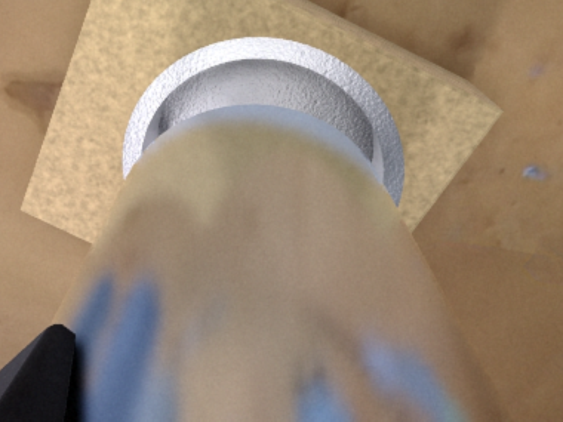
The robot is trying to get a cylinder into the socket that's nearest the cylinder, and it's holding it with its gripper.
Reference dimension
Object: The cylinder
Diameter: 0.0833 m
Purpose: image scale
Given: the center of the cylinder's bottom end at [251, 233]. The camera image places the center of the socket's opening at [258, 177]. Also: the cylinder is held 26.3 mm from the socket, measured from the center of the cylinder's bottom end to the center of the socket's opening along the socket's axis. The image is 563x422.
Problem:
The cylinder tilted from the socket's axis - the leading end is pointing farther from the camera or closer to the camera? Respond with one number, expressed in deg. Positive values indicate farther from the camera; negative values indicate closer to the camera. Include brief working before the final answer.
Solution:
Leading end at [251, 233]
50 mm back along its center line: [253, 360]
If it were straight, that would be at [232, 360]
The difference has a component of 2.8 px closer to the camera
At about 3.52 px/mm, that's 2.8 / 3.52 = 0.8 mm
Its back end leans asin(0.8 / 50) = 1° that way, so its leading end points farther from the camera
Answer: 1
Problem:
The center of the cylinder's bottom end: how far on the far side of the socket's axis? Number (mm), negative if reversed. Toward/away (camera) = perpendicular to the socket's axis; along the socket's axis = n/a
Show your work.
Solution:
Leading end at [251, 233], socket at [258, 177]
Gap along the axis ≈ 26.3 mm
Pushed straight in, it lands at [257, 193]
Its miss has a component of 15.2 px farther from the camera
Scale that way ≈ 2.52 px/mm
Offset = 15.2 / 2.52 = 6.0 mm
Answer: 6.0
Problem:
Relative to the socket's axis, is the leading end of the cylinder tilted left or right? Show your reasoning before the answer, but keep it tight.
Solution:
Leading end at [251, 233]
50 mm back along its center line: [253, 360]
If it were straight, that would be at [232, 360]
The difference has a component of 20.4 px right
At about 4.69 px/mm, that's 20.4 / 4.69 = 4.3 mm
Its back end leans asin(4.3 / 50) = 5° that way, so its leading end points left
Answer: left
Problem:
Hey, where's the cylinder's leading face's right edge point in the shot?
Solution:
[386, 250]
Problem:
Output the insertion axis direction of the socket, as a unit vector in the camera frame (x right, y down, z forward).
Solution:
[0.13, -0.37, 0.92]
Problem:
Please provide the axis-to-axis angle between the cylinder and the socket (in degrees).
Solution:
5°
